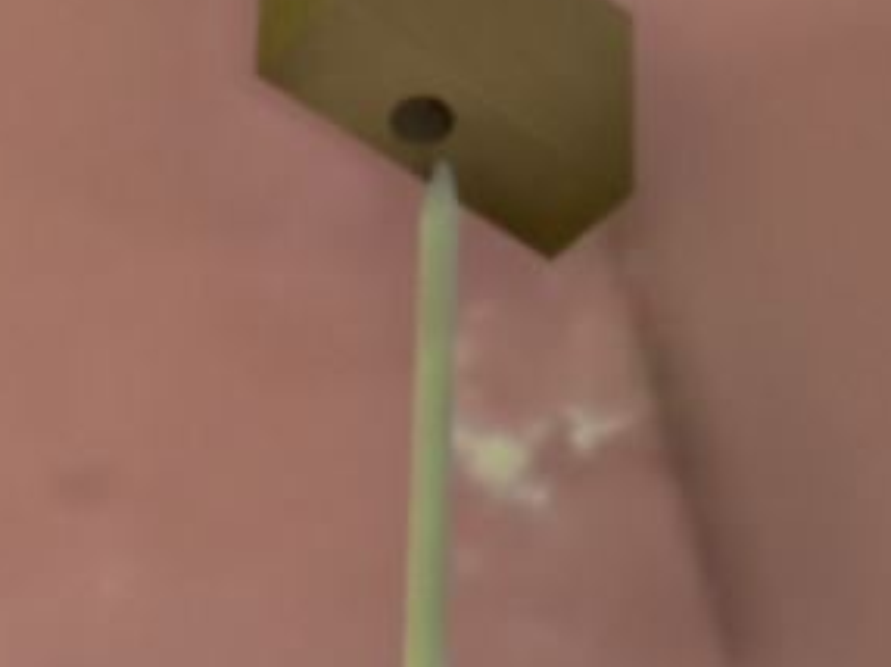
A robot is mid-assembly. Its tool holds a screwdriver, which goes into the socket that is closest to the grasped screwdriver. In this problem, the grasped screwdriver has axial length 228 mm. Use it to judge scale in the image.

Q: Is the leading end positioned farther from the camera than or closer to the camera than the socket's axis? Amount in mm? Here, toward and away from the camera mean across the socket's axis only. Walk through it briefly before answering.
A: Leading end at (442, 166), socket at (422, 120)
Gap along the axis ≈ 5.1 mm
Pushed straight in, it lands at (443, 132)
Its miss has a component of 10.8 px farther from the camera
Scale that way ≈ 6.77 px/mm
Offset = 10.8 / 6.77 = 1.6 mm
So: 1.6 mm farther

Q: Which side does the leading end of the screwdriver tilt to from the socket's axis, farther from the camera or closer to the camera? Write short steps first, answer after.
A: Leading end at (442, 166)
50 mm back along its center line: (429, 533)
If it were straight, that would be at (428, 525)
The difference has a component of 8.6 px farther from the camera
At about 5.92 px/mm, that's 8.6 / 5.92 = 1.5 mm
Its tail end leans asin(1.5 / 50) = 2° that way, so its leading end points closer to the camera
So: Closer
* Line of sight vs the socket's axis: 44°
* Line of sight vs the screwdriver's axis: 47°
